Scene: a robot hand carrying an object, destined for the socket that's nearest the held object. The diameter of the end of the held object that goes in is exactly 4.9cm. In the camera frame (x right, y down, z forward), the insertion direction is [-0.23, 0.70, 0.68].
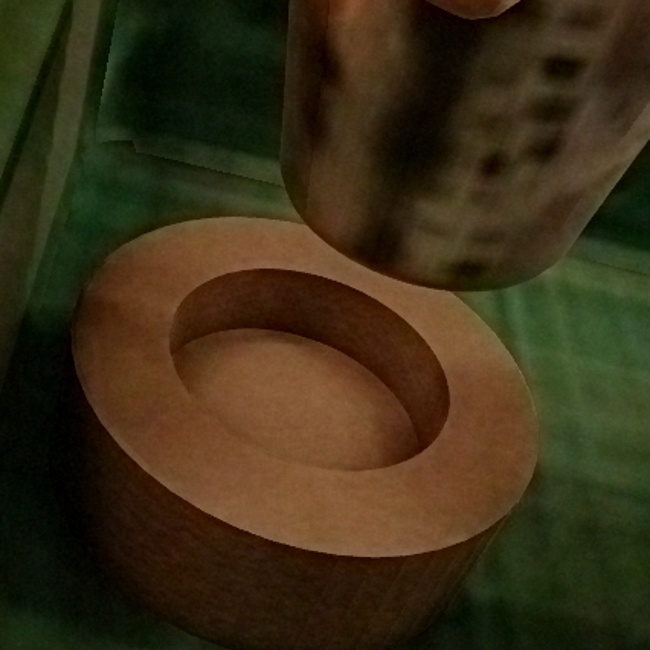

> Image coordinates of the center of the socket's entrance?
(311, 361)

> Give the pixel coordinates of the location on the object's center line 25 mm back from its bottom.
(476, 50)

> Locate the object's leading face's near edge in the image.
(390, 284)

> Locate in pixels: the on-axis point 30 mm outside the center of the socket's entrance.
(362, 232)

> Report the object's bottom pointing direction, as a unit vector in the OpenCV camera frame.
[-0.15, 0.67, 0.73]

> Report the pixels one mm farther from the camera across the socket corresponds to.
3.4

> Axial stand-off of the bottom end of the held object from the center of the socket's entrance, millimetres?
46.4 mm

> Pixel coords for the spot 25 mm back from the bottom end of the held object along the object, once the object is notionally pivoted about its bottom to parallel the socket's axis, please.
(488, 47)

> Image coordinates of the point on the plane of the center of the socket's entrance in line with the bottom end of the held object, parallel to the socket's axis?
(330, 413)

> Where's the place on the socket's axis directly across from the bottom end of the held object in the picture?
(395, 149)

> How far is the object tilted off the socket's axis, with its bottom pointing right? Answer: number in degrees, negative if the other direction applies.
+3.2

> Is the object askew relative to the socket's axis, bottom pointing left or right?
Right

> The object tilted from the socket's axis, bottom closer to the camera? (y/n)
No

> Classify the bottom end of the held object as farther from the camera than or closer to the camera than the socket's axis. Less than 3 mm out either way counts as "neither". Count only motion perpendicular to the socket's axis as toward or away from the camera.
Closer

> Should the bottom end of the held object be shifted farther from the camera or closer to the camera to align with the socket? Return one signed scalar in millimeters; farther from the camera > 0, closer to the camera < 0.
+11.5
